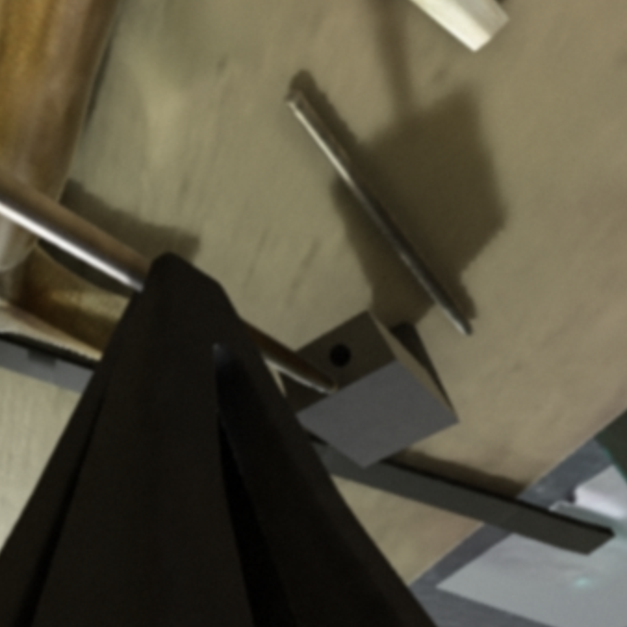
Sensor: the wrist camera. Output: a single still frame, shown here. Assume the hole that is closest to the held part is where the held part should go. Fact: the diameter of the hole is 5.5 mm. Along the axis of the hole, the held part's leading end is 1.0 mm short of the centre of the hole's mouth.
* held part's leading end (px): [330, 385]
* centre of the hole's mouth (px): [339, 355]
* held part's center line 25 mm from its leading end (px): [270, 350]
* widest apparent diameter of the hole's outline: 23 px
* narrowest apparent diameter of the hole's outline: 22 px
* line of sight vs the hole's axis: 34.4°
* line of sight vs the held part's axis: 28.6°
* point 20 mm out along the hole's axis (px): [295, 315]
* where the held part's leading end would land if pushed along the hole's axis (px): [332, 387]
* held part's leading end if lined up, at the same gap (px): [337, 353]
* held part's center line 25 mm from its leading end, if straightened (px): [268, 335]
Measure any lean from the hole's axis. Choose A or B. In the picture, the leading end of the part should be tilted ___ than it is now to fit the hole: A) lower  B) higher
A
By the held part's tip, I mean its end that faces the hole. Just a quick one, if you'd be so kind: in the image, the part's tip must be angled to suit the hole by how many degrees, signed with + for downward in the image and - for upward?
+4.3°
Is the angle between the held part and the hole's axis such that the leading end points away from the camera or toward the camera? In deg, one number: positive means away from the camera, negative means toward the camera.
+5.4
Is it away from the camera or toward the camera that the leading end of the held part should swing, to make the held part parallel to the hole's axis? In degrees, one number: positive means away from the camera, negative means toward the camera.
-5.4
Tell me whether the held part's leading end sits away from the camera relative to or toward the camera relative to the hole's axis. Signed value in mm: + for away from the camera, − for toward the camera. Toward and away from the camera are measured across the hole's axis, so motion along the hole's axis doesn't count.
-3.1
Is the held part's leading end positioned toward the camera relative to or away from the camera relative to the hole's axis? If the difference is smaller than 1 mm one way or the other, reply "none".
toward
